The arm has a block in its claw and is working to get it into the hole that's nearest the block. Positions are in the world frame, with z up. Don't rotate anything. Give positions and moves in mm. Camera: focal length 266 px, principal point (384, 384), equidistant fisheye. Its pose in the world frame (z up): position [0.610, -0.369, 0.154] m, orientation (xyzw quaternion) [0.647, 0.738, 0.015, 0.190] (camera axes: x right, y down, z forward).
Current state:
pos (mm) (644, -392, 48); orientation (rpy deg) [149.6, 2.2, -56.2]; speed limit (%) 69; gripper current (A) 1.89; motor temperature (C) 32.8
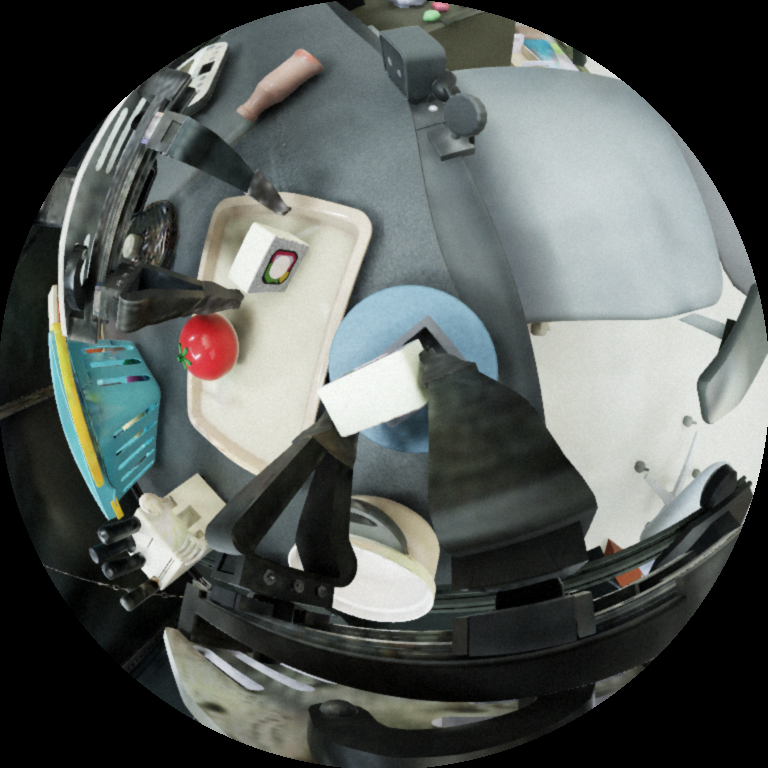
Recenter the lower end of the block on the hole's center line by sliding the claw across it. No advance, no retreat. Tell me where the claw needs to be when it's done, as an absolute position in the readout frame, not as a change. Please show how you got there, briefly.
Now at (644, -392, 48)
Move by (1, 6, 0)
x: 644 + 1 = 645
y: -392 + 6 = -386
z: 48 + 0 = 48
=> (645, -386, 48)
